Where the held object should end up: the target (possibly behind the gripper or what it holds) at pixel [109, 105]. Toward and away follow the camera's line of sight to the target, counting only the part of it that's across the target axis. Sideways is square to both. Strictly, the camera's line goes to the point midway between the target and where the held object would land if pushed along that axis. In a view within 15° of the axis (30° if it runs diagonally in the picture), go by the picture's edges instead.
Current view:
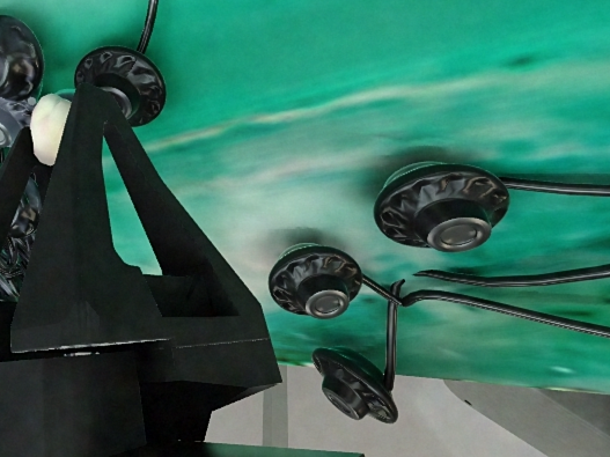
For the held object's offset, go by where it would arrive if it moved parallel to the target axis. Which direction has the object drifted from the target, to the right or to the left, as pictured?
It has drifted to the left.

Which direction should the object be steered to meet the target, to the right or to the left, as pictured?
It should be steered to the right.

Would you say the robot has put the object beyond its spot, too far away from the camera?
No

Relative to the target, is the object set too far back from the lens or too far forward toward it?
Too far forward toward the lens, 1 mm.

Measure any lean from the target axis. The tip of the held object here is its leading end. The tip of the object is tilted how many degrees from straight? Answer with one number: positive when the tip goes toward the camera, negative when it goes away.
-5°

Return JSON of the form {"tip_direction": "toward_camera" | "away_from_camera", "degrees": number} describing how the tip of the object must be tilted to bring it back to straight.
{"tip_direction": "toward_camera", "degrees": 5}

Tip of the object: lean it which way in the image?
Left
